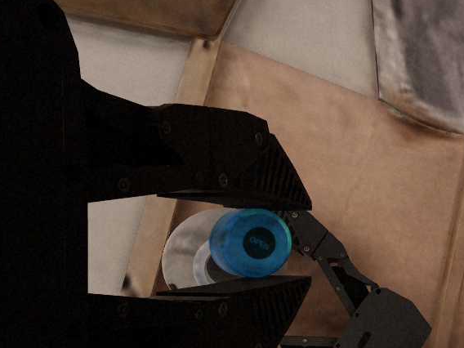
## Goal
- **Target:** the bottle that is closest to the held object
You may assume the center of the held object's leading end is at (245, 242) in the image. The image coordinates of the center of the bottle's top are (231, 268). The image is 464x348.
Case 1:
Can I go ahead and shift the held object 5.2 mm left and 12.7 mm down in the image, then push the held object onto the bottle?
No. Tilt the held object's tail end 16° left, pivoting on its leading end. Then make that move, and push it straight on.

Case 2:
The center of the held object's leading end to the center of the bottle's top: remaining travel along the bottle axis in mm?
Can't tell exactly from nearly end-on: roughly 7 to 32 mm. A look from the side would settle it.

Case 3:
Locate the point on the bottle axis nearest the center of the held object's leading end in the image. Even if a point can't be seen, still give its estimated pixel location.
(232, 270)

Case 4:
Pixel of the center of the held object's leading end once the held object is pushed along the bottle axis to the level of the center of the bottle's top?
(243, 242)

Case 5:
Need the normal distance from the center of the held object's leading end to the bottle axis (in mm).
13.7 mm
